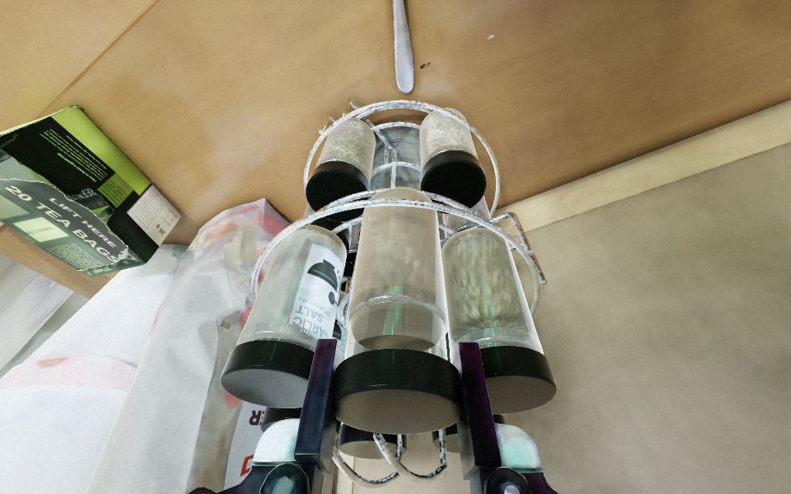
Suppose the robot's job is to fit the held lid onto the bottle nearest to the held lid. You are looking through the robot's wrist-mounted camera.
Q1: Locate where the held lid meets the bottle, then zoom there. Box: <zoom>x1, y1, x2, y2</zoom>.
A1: <zoom>280, 250, 500, 470</zoom>
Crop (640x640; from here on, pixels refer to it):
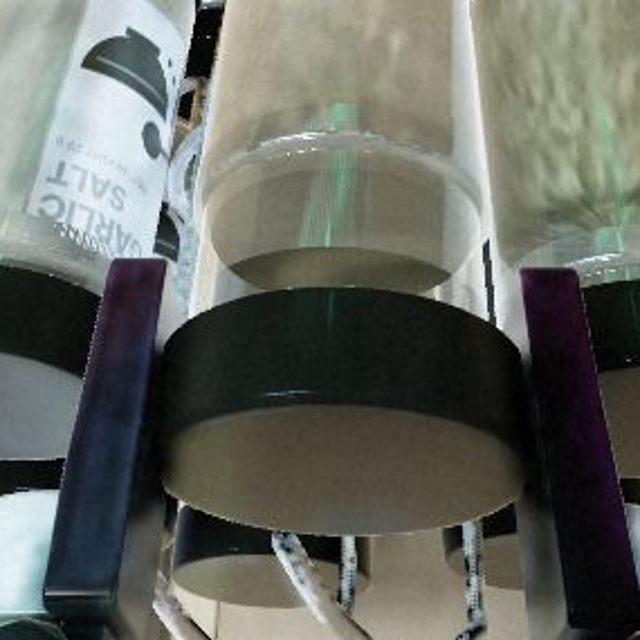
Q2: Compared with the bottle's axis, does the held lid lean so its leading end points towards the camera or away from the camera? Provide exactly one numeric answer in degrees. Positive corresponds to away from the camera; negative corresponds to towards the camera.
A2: 0
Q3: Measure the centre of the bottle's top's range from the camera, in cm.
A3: 13.8 cm
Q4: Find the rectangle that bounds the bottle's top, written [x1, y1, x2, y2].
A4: [210, 168, 470, 306]
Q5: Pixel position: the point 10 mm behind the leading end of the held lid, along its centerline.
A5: (340, 457)
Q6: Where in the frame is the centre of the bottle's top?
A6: (340, 244)
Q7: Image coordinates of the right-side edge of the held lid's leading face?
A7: (522, 378)
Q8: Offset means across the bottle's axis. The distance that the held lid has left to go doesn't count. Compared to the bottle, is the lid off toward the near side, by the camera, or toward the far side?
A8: Toward the near side, 2 mm.
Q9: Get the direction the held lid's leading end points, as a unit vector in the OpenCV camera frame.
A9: [0.03, -0.70, 0.71]
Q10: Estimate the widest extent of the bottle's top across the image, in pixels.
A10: 261 px
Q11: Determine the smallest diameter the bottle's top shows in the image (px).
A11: 138 px
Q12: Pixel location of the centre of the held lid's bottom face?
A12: (341, 373)
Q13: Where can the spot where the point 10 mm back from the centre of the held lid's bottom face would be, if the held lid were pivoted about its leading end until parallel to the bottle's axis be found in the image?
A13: (339, 457)
